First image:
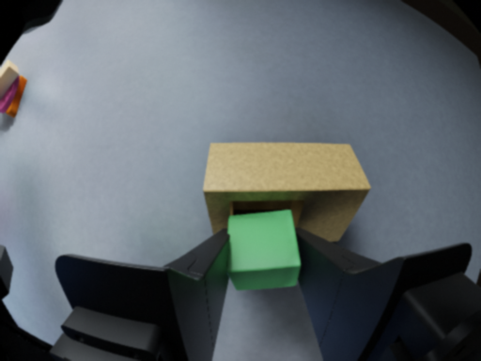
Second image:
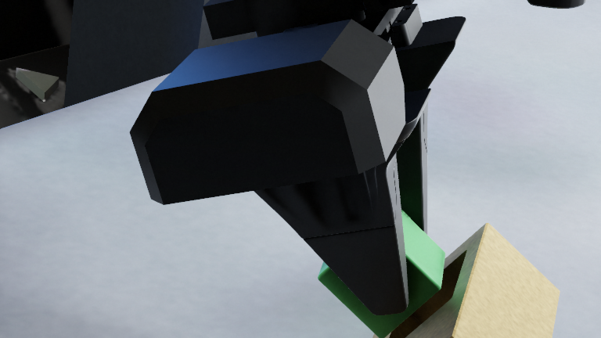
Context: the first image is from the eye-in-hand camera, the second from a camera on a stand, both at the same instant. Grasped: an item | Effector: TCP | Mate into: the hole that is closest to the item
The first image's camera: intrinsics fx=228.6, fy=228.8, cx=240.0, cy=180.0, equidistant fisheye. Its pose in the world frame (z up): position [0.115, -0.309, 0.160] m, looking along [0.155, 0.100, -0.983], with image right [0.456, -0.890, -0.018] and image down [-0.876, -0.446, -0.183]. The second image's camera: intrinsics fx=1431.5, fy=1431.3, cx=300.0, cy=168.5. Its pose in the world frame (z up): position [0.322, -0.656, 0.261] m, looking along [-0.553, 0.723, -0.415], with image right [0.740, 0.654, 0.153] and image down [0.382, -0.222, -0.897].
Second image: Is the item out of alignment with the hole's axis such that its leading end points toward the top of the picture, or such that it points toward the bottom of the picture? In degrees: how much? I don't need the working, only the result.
Down, 1 degree

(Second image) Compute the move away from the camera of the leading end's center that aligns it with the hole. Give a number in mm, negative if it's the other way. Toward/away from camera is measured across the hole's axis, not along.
-2.5

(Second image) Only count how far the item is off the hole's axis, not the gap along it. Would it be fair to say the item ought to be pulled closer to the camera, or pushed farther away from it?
pulled

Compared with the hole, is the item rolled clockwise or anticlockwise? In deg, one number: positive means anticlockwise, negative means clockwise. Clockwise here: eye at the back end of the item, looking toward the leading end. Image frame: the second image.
7

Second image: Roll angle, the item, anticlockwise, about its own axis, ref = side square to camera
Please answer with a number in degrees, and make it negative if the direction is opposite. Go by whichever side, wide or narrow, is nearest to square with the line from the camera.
-19
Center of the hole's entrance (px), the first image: (265,219)
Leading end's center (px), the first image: (261,225)
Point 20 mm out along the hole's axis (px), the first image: (267,256)
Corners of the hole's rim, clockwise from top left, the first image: (229,201), (305,199), (293,234), (232,235)
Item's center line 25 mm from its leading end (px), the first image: (264,271)
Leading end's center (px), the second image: (417,299)
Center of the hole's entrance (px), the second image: (425,302)
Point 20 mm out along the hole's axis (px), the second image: (379,258)
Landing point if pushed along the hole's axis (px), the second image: (421,303)
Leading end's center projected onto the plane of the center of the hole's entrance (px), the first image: (261,222)
